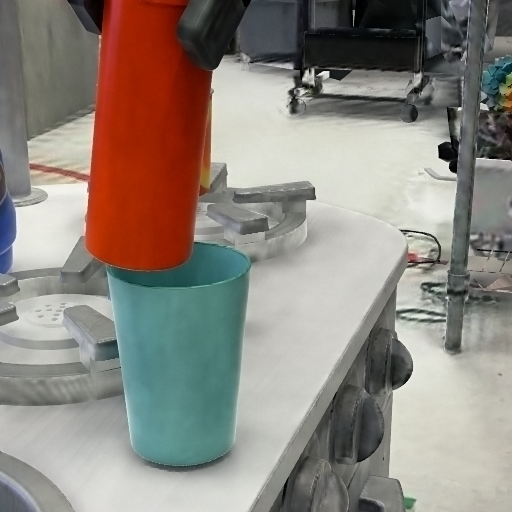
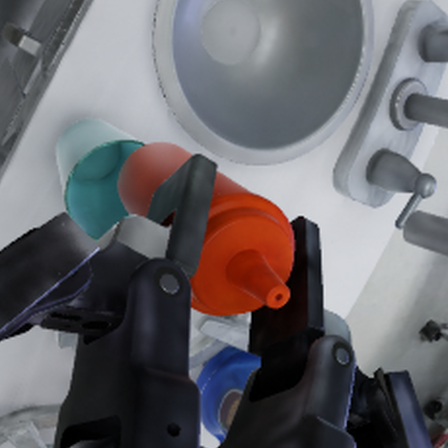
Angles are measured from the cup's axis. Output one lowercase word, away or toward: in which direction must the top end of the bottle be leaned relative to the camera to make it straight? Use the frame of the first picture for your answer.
away
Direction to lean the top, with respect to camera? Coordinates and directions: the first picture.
Away from the camera.
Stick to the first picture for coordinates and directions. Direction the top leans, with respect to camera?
Toward the camera.
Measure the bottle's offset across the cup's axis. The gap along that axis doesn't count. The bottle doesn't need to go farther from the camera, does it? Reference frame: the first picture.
Yes, it does.
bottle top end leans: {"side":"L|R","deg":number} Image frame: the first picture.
{"side":"R","deg":7}
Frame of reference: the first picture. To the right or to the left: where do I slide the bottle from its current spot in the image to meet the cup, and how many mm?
To the right, 13 mm
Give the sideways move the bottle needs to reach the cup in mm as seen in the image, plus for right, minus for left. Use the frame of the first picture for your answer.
+13 mm
